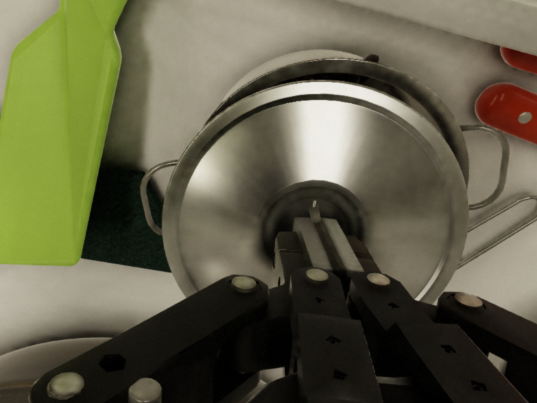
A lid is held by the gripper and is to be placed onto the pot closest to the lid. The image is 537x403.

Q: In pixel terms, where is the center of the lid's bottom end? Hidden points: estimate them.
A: [309, 228]
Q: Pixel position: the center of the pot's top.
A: [321, 192]
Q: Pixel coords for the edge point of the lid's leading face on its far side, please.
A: [341, 350]
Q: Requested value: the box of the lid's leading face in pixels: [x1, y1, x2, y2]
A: [162, 79, 466, 353]
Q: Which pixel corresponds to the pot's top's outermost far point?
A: [344, 294]
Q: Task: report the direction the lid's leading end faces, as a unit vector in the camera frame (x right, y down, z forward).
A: [0.08, -0.29, 0.95]
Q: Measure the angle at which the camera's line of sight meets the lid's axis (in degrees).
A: 26 degrees
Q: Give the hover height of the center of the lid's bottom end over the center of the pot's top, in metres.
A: 0.018 m
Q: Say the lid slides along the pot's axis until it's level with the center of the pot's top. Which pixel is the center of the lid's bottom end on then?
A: [304, 199]
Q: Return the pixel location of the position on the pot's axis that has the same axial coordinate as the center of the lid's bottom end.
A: [329, 220]
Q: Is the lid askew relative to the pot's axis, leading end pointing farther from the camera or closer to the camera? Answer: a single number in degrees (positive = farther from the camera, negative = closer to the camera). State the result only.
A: 10
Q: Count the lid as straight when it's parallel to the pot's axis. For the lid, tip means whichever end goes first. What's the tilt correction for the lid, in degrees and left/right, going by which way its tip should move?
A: 4° right
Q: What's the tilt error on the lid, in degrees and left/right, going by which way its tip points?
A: 4° left
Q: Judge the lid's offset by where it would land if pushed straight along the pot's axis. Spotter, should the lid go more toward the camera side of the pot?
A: Yes
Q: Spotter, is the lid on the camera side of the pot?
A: No
